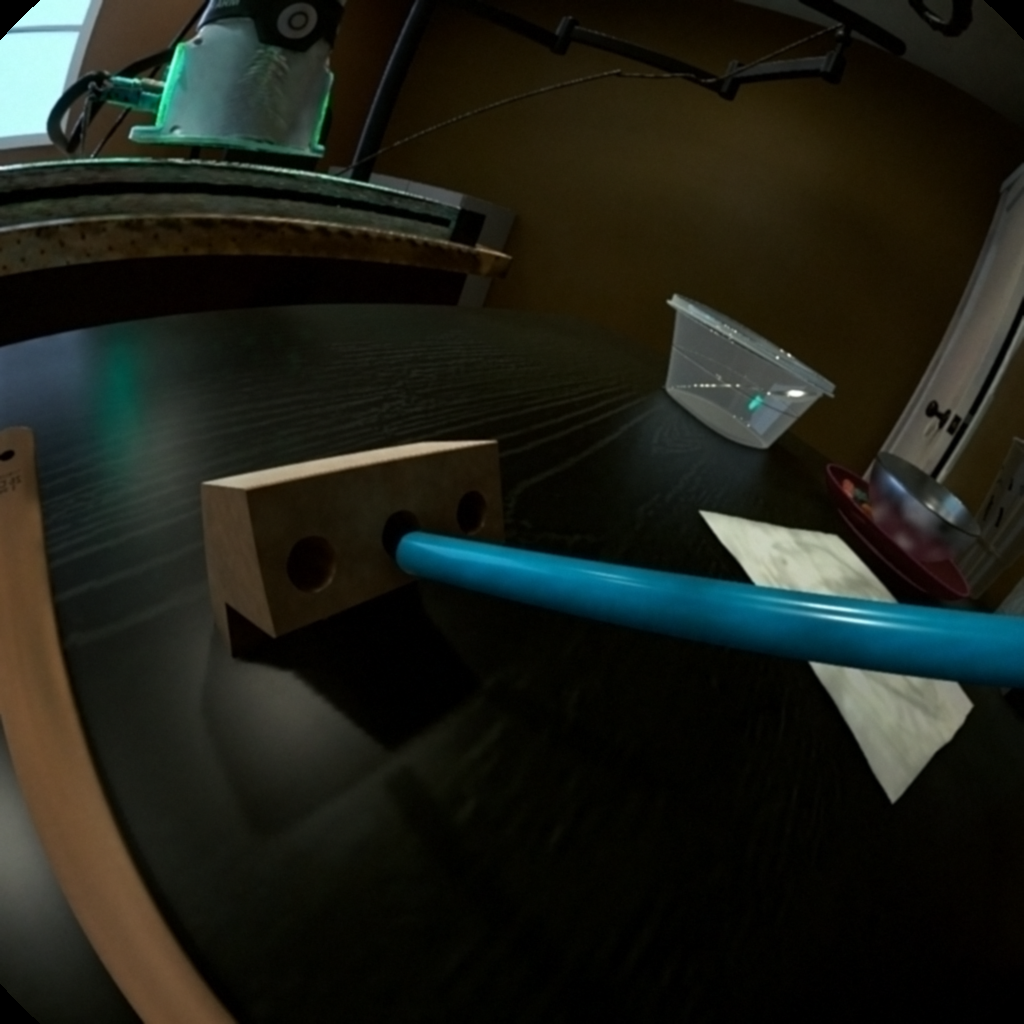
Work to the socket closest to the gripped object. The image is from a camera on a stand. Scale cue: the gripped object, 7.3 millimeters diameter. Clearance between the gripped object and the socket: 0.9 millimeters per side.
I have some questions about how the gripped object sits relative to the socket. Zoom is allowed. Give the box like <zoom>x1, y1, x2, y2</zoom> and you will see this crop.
<zoom>350, 450, 540, 640</zoom>
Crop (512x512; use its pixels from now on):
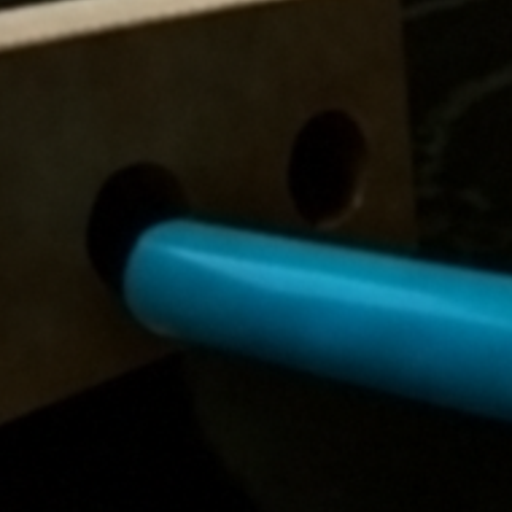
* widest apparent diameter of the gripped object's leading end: 113 px
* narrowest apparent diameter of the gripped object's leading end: 84 px

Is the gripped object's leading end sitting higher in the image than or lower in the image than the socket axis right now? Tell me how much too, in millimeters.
3 mm lower

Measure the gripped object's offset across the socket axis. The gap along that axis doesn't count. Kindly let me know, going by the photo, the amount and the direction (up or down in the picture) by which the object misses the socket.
Down, 3 mm
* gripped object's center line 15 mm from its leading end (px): (330, 311)
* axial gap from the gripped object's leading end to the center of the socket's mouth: 2 mm
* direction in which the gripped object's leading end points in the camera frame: [-0.79, -0.08, 0.61]
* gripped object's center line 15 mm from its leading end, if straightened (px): (330, 310)
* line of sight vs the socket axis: 40°
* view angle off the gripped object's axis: 41°
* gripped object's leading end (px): (161, 274)
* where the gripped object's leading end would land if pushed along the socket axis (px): (140, 270)
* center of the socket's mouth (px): (141, 230)
